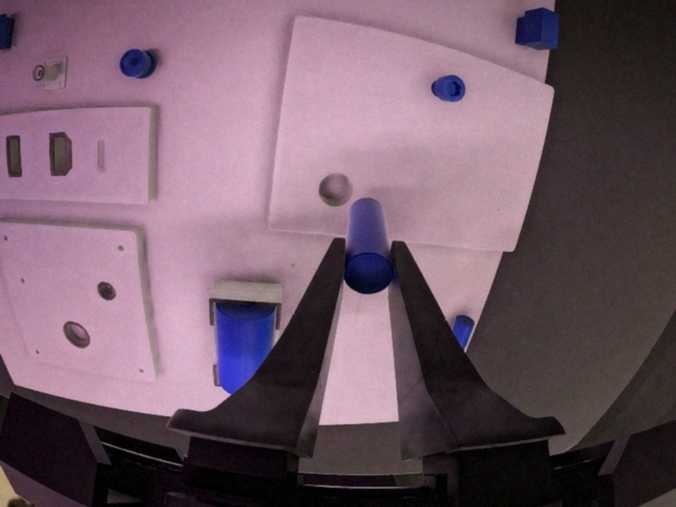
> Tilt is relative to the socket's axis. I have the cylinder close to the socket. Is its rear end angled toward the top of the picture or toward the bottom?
Bottom
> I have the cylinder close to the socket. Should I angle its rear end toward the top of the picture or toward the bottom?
Top
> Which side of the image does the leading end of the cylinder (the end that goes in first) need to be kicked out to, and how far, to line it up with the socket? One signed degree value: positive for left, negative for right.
13°
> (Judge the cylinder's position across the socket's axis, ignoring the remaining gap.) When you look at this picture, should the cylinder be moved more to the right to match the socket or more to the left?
left
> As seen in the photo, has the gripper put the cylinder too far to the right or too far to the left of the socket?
It has put it too far to the right.
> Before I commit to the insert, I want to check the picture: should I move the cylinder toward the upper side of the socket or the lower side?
Move it toward the upper side in the picture.
